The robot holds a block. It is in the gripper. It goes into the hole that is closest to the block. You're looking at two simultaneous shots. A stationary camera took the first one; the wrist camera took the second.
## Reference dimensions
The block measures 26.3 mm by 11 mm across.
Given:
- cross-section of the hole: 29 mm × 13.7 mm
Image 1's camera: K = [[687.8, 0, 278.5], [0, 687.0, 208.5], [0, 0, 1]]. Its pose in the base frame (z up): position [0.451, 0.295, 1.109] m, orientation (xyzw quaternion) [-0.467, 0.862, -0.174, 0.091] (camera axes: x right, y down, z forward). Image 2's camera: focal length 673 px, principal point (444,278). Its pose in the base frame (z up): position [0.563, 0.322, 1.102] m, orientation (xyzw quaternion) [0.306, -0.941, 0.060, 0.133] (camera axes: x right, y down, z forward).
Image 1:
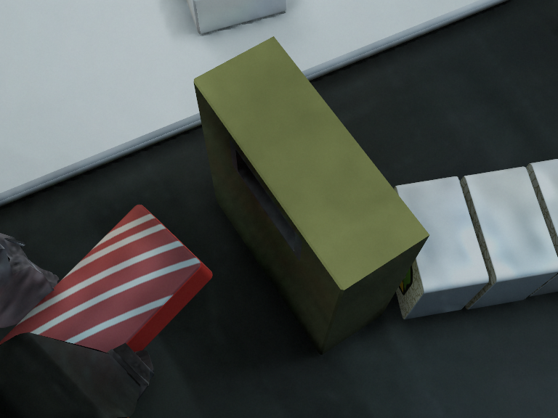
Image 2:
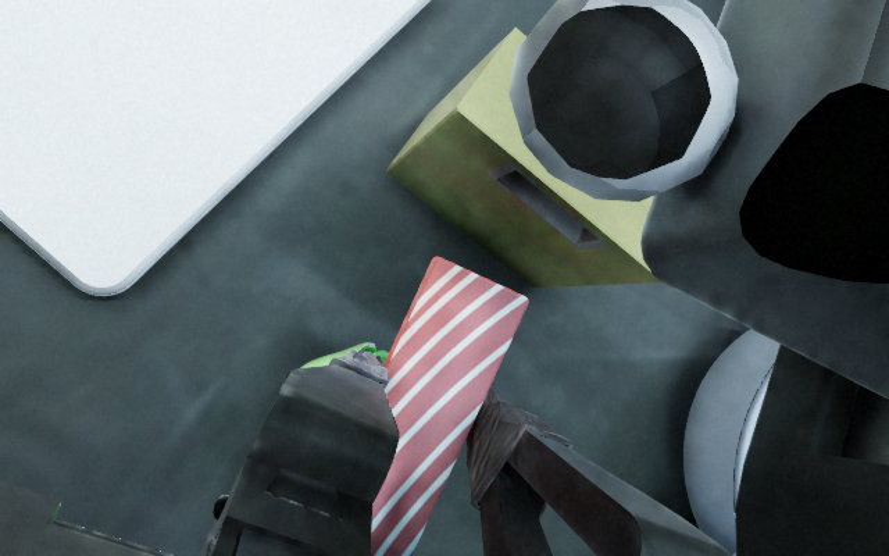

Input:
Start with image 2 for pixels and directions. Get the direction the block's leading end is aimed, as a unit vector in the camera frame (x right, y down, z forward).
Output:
[0.42, -0.91, -0.02]

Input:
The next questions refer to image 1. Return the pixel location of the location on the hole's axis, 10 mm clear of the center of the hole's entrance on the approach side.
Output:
(233,219)

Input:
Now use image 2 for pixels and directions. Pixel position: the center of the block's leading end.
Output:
(481,276)

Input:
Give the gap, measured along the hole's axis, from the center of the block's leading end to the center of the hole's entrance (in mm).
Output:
25

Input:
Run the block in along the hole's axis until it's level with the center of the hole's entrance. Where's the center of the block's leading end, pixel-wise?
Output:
(533,200)

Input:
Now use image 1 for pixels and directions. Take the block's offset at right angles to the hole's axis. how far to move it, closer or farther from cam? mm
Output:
closer, 3 mm

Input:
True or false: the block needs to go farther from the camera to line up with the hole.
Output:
False

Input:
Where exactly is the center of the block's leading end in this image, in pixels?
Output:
(177,238)

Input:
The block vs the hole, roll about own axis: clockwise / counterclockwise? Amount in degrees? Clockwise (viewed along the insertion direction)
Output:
7 degrees counterclockwise

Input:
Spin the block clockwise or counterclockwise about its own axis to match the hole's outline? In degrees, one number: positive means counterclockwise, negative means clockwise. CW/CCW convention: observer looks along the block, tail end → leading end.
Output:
-7

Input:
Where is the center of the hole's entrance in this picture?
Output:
(265,200)

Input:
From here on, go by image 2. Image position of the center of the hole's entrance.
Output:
(546,208)

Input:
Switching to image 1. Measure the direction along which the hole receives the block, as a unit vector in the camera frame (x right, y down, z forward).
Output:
[0.84, -0.50, 0.22]

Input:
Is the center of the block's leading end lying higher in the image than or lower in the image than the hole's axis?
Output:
higher

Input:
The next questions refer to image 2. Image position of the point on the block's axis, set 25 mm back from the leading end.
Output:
(441,363)

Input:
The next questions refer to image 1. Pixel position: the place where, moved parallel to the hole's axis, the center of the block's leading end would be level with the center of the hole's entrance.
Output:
(257,191)

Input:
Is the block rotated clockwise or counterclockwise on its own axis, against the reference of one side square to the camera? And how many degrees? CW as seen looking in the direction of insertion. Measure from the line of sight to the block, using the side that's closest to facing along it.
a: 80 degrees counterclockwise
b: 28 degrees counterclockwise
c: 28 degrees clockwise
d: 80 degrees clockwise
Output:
b

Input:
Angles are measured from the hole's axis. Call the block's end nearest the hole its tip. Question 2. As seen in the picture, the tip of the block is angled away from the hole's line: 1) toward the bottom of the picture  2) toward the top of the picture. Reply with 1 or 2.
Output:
2

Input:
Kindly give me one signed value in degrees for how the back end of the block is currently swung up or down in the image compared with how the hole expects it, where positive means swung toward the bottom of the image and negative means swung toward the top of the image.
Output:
+15°

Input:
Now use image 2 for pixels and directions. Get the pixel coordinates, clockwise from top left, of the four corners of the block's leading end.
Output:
(434,254), (437,255), (531,299), (522,295)

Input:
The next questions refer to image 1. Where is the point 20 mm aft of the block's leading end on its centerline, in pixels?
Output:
(123,293)

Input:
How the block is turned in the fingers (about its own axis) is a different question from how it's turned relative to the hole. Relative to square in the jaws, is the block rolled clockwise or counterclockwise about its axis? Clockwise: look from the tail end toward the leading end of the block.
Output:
counterclockwise

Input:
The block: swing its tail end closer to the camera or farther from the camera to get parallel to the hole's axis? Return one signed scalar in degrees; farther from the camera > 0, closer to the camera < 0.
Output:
-5

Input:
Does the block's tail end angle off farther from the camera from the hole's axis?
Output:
yes

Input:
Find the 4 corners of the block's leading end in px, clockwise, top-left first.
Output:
(138,201), (153,215), (215,275), (202,263)

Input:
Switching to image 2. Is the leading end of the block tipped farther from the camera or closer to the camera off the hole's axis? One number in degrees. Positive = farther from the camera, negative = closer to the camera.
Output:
-13

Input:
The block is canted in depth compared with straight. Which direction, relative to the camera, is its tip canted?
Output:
Toward the camera
